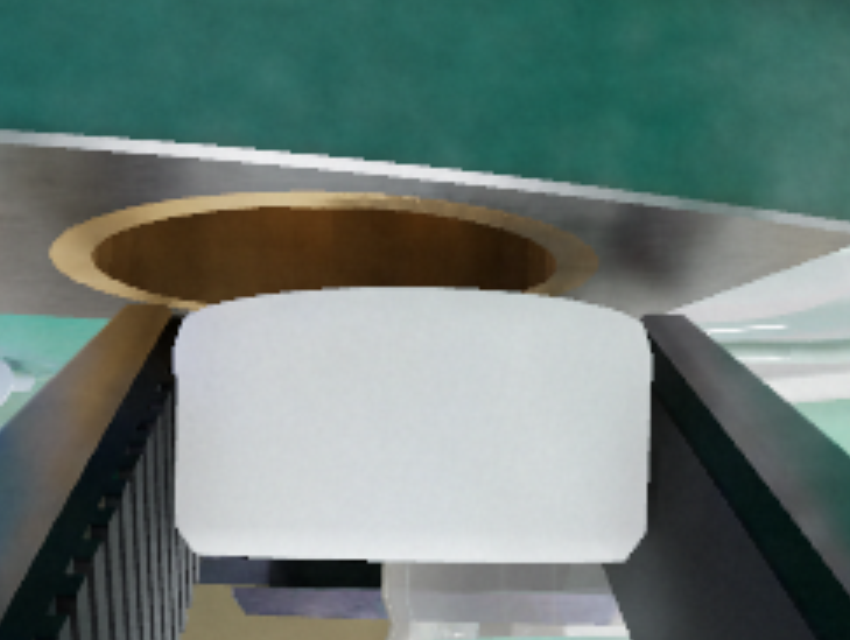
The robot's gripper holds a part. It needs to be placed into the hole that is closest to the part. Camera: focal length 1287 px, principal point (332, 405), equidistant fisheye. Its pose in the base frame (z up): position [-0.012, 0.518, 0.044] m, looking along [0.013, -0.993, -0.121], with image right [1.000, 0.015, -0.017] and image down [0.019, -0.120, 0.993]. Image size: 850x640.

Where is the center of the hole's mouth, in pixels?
(324, 268)
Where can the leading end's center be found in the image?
(413, 332)
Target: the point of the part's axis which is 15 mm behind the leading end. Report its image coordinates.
(410, 531)
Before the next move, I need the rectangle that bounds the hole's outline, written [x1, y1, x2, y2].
[91, 205, 555, 313]
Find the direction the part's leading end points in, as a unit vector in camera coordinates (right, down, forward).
[0.02, -0.99, 0.11]
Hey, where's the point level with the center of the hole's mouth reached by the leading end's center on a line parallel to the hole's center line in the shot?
(413, 259)
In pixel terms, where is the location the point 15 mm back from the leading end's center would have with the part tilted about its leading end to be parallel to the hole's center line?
(411, 531)
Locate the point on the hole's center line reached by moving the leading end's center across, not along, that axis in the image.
(322, 339)
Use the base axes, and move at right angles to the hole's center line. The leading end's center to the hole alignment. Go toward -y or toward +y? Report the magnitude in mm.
-y, 3.8 mm
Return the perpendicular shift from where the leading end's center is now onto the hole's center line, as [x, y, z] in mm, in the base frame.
[-6.8, -3.8, 0.0]
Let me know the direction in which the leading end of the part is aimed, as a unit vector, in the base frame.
[0.00, 0.02, -1.00]
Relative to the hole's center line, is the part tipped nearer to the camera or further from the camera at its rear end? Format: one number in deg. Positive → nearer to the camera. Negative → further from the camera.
-1
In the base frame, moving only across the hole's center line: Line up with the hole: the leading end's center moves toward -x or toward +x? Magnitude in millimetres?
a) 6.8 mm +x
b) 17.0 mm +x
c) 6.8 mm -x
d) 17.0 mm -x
c
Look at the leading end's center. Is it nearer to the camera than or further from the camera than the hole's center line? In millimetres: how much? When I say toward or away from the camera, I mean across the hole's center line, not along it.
Nearer, 3.5 mm
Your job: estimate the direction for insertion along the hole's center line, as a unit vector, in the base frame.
[0.00, 0.00, -1.00]
